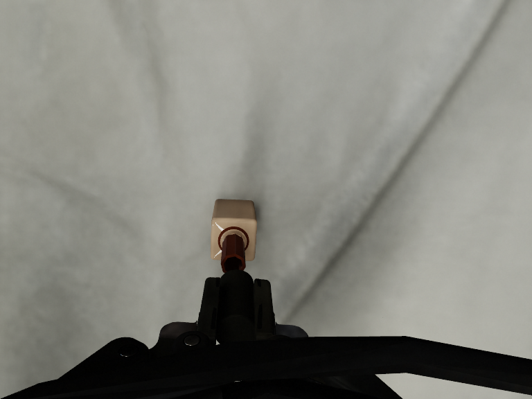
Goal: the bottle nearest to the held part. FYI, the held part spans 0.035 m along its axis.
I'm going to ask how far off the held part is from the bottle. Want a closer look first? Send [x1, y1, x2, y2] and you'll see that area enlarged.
[170, 220, 310, 360]
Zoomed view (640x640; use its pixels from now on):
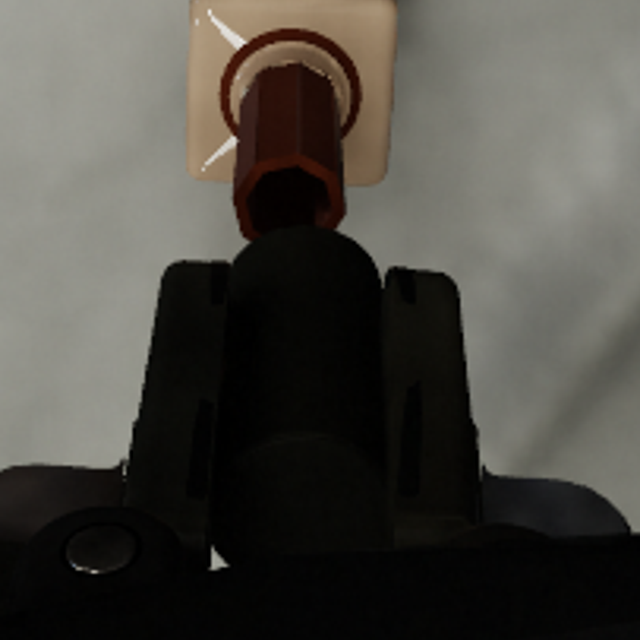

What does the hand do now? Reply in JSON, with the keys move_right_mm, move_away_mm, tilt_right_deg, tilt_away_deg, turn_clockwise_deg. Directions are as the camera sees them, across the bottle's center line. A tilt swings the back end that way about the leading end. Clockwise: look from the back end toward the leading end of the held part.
{"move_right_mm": -1.5, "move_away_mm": -4.6, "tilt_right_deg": 1, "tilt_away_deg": -4, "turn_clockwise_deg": 0}
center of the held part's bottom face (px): [302, 293]
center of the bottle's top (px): [289, 206]
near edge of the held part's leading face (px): [303, 223]
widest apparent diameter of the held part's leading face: 160 px
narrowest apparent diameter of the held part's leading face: 137 px
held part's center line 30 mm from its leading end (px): [300, 480]
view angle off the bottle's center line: 26°
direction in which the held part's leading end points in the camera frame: [-0.07, -0.35, 0.94]
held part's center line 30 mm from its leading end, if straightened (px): [303, 458]
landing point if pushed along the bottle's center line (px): [302, 243]
